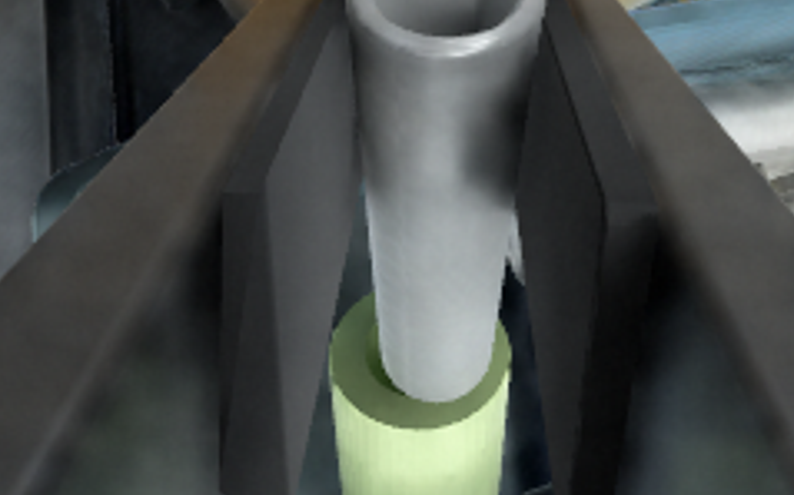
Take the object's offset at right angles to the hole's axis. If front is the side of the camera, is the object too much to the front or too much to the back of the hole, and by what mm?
Too much to the front, 4.1 mm.

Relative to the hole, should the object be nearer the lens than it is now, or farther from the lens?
Farther

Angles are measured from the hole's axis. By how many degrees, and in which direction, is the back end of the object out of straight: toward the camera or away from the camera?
15°, toward the camera

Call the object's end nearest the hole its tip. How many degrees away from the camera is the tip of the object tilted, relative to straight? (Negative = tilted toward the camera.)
15°

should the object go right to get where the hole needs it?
no

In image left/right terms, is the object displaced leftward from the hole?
No

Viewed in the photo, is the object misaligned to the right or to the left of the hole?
Right
